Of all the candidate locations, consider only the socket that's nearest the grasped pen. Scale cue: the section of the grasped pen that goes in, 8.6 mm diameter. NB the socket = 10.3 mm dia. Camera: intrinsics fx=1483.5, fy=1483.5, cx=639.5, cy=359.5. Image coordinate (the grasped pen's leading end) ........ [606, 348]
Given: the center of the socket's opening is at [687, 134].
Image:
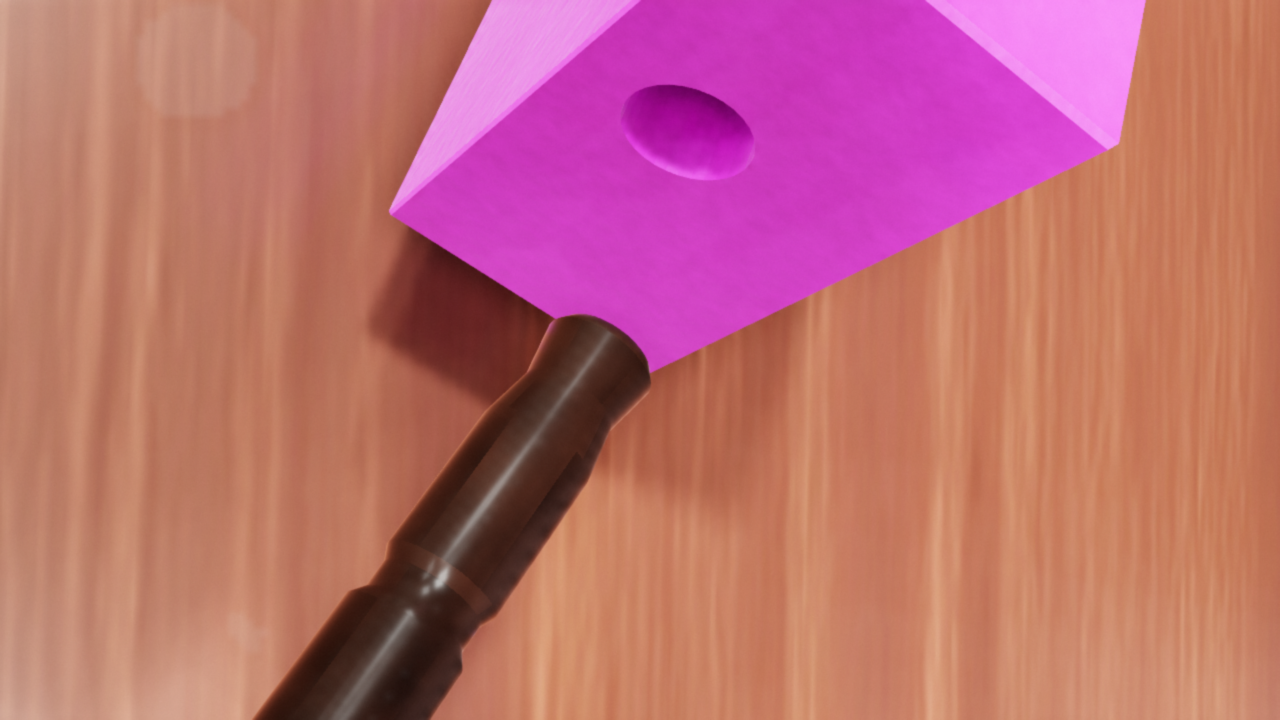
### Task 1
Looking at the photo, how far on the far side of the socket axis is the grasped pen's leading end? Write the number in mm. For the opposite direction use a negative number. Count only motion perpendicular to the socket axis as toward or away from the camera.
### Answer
1.8

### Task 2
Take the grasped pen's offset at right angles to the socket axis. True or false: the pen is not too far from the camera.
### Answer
False

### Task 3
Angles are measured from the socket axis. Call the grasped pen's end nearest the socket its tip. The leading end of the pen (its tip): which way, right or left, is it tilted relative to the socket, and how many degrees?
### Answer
Right, 13.1°

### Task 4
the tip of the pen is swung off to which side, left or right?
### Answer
right
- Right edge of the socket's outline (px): [752, 159]
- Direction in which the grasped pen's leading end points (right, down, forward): [0.50, -0.73, 0.46]
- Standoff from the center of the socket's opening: 18.2 mm
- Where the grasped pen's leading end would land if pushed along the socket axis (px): [681, 148]
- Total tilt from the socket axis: 13.2°
